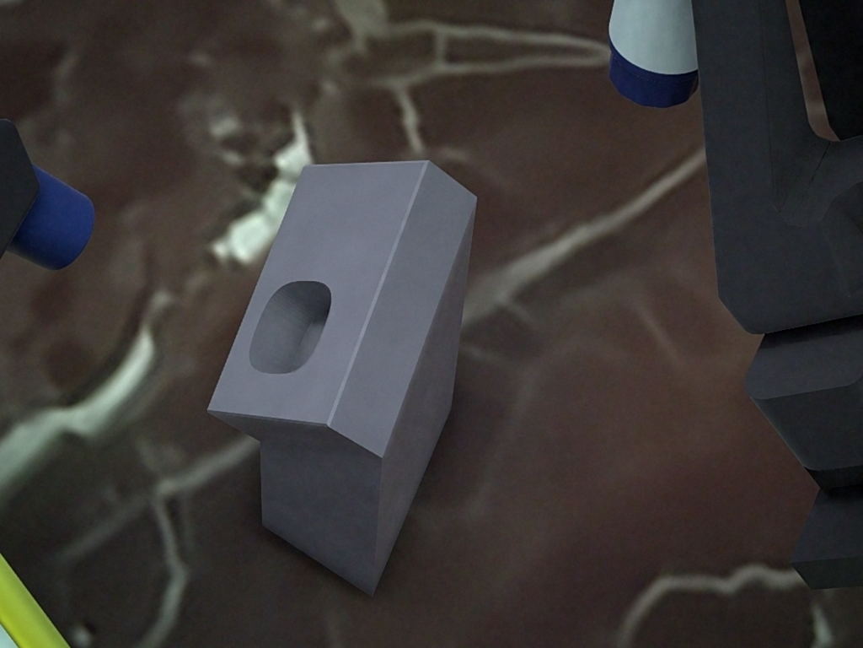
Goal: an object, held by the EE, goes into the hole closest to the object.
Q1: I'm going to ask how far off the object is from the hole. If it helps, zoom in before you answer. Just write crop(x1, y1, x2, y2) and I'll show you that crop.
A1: crop(0, 60, 490, 550)
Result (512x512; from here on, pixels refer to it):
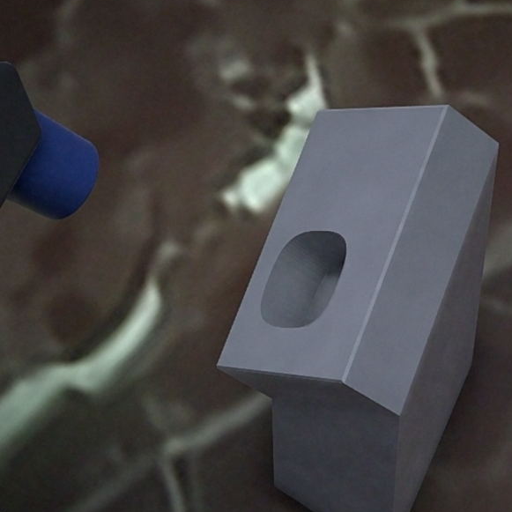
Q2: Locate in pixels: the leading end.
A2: (69, 180)
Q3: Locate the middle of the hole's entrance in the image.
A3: (303, 278)
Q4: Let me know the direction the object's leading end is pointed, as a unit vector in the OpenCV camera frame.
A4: [0.60, 0.34, 0.73]
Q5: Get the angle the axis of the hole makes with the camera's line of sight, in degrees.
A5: 53°
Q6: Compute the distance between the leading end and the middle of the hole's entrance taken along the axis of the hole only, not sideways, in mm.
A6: 56.0 mm
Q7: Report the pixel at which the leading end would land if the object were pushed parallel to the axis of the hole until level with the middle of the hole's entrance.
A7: (282, 308)
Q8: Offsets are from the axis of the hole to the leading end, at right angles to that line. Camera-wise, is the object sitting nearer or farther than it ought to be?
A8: farther
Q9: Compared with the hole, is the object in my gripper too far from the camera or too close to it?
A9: It's too far from the camera.
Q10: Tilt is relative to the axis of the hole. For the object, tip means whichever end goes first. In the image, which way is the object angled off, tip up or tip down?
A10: Tip up
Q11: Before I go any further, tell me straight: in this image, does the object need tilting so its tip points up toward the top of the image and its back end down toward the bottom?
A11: No
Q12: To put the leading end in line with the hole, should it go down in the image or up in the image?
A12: up
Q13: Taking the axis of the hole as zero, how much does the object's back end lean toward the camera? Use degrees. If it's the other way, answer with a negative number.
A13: 6
